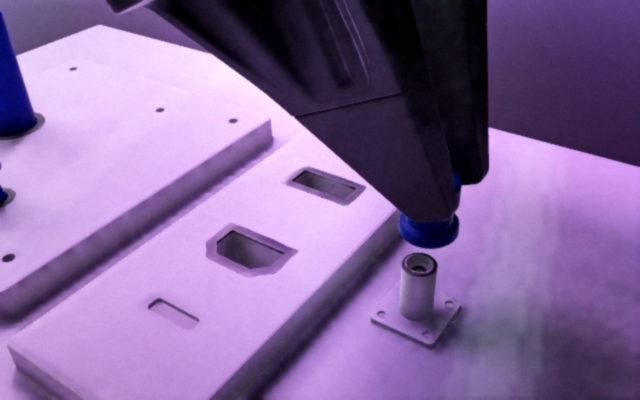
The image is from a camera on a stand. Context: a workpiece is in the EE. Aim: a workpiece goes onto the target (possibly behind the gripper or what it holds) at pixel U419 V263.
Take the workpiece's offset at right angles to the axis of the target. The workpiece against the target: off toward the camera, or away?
away

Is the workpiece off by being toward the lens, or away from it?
Away from the lens, 9.0 mm.

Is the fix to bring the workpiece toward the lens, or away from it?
Toward the lens, 9.0 mm.

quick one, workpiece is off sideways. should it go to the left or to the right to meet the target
to the left

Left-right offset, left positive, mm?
-1.5 mm
